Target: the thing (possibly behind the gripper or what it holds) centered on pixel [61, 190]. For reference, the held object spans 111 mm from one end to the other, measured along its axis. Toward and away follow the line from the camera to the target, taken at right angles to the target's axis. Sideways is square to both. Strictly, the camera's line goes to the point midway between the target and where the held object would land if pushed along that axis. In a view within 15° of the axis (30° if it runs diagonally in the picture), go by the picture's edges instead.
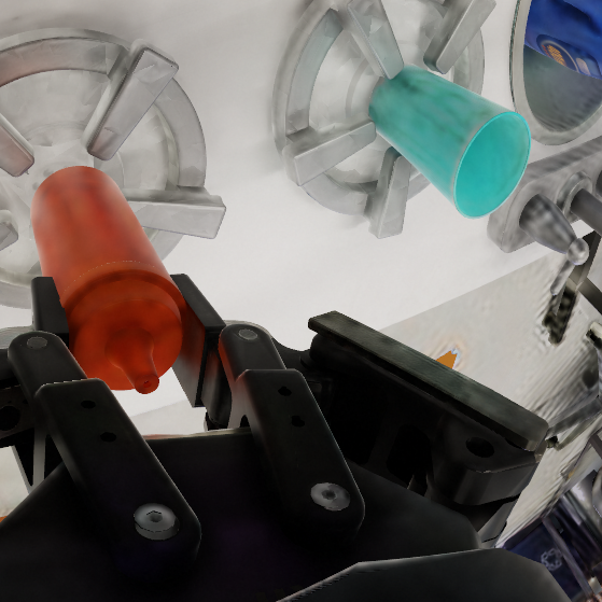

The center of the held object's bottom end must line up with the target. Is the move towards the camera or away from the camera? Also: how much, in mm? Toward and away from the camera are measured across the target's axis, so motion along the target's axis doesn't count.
away, 3.9 mm

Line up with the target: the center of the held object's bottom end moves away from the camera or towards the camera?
away

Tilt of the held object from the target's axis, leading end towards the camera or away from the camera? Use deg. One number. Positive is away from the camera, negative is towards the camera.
13

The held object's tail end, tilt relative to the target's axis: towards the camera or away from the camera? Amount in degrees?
towards, 13 deg

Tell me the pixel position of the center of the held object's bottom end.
(77, 210)

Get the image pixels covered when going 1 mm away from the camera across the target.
2.1

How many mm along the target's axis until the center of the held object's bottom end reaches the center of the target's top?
23.7 mm

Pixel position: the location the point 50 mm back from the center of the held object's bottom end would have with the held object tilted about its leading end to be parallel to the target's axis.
(110, 292)

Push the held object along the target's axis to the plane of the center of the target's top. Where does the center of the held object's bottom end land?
(64, 180)
